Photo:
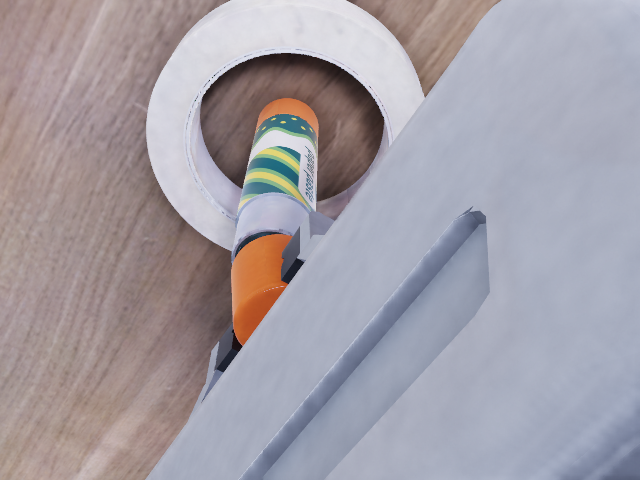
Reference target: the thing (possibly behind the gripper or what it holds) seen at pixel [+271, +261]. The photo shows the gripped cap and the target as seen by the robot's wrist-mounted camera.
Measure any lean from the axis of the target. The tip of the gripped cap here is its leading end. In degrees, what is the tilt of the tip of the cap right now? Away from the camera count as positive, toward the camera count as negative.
+4°

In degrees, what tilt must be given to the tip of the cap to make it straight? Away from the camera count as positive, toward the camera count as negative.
-4°

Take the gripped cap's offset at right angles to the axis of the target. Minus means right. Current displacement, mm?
-1.9 mm

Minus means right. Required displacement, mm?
1.9 mm

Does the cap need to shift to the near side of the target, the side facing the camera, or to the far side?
far

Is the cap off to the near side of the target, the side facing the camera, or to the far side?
near

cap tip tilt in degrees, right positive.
-8

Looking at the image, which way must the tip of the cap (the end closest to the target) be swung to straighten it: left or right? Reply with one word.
right

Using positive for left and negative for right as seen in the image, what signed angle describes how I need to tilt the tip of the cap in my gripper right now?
-8°
